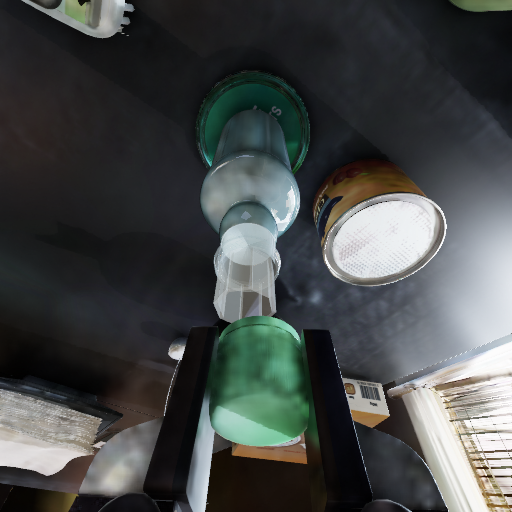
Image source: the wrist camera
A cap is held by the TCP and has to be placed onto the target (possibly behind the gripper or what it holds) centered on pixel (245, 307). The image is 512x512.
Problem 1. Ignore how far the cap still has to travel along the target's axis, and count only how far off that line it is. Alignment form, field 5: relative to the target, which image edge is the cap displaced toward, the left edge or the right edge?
Right edge
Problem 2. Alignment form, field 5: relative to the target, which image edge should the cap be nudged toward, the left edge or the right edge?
Left edge
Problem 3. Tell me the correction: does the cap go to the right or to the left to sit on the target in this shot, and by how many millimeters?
To the left, 5 millimeters
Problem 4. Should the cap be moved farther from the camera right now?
No
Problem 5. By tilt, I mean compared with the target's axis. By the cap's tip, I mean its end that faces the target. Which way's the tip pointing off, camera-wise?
Away from the camera.
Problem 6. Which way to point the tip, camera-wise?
Toward the camera.
